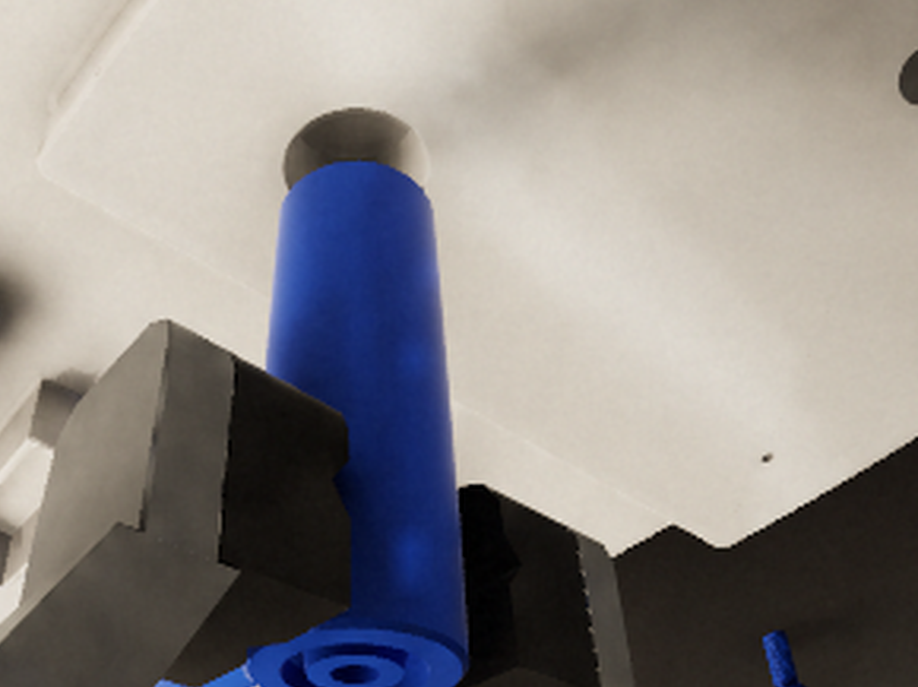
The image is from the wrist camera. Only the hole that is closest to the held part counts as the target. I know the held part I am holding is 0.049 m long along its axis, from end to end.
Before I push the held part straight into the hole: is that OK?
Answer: Not yet. Move the held part 3.5 mm to the far side. Then guide it straight in.
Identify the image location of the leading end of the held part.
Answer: (356, 221)
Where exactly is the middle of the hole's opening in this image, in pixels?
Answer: (355, 169)
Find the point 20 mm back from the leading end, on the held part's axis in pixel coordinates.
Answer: (356, 364)
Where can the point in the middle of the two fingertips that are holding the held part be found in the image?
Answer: (352, 466)
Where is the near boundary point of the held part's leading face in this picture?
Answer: (353, 158)
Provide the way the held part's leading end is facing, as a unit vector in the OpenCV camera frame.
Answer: [0.01, -0.74, 0.67]
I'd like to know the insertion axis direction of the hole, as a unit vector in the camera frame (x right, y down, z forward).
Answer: [-0.03, -0.75, 0.67]
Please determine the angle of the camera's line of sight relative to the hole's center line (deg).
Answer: 36 degrees
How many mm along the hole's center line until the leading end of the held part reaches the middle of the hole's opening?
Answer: 13.9 mm
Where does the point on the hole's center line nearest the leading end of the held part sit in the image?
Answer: (359, 246)
